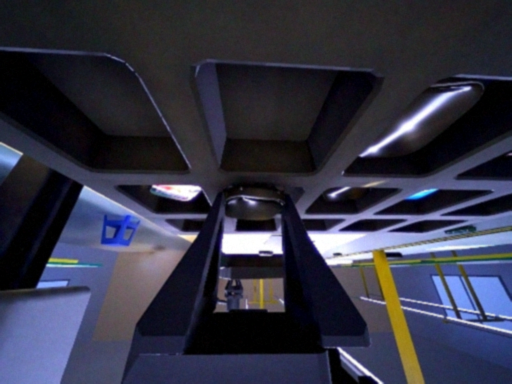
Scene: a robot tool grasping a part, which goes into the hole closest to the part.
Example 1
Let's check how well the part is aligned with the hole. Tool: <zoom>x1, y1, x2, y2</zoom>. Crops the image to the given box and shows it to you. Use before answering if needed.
<zoom>80, 50, 340, 310</zoom>
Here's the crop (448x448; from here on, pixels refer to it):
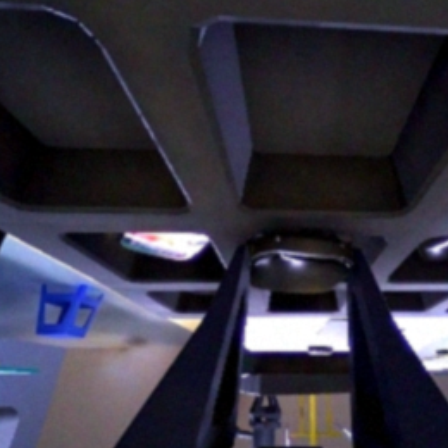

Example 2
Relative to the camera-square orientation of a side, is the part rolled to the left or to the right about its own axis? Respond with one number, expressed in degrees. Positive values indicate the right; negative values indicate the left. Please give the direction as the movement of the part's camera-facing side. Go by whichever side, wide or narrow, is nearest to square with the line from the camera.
10

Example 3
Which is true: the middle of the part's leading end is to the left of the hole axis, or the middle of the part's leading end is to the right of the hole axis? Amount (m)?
0.0076 m left

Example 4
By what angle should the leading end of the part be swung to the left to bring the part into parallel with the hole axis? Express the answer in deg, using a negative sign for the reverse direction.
2

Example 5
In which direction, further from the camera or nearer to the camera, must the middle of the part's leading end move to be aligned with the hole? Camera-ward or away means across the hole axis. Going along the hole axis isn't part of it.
Further

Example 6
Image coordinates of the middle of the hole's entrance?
(313,263)

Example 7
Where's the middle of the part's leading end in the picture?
(297,253)

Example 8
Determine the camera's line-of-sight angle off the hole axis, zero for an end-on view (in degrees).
69

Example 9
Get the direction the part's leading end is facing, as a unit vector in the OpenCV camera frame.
[0.02, -0.91, 0.41]

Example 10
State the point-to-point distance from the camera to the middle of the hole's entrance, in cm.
15.2 cm

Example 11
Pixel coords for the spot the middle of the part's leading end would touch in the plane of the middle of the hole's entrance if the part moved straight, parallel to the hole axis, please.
(297,247)
